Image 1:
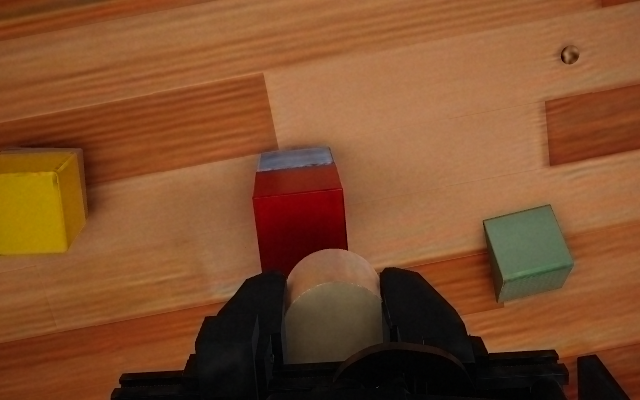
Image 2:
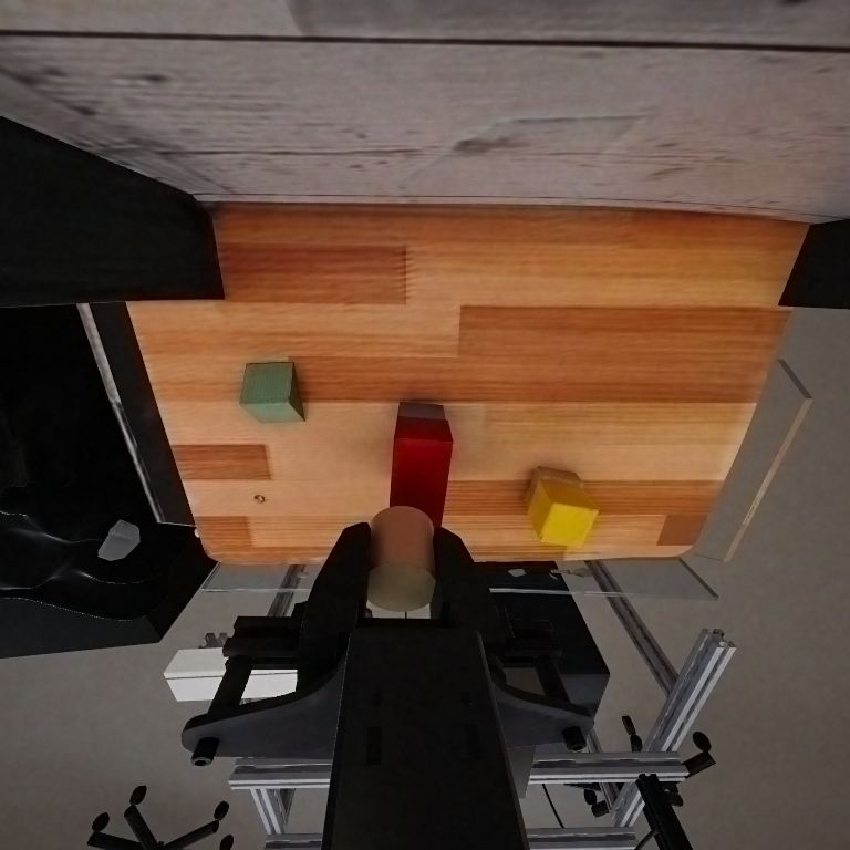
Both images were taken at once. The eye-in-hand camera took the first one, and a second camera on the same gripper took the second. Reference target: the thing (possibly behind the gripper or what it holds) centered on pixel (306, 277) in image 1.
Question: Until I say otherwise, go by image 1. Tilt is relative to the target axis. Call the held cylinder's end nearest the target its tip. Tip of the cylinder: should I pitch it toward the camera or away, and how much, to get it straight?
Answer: Toward, 5°
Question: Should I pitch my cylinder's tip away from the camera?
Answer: No.
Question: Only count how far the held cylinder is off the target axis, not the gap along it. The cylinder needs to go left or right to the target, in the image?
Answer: Left
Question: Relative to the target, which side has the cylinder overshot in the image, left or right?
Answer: Right
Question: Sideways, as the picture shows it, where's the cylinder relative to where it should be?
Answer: Too far right
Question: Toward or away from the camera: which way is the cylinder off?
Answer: Toward the camera
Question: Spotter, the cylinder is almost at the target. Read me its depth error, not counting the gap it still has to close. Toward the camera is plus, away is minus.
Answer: +4 mm
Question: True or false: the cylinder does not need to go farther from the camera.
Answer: False
